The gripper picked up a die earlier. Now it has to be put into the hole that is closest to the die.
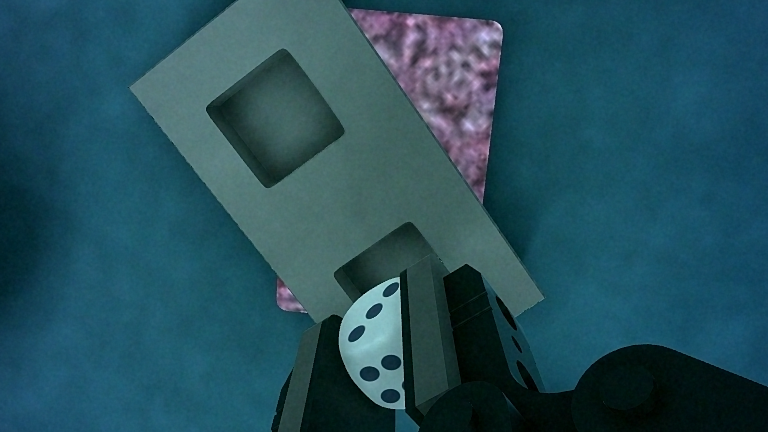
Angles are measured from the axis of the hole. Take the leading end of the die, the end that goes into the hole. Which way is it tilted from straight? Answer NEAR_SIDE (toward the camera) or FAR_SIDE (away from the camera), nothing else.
NEAR_SIDE
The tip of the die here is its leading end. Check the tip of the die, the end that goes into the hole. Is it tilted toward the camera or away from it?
Toward the camera
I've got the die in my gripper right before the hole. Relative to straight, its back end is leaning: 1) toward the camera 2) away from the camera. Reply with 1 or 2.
2
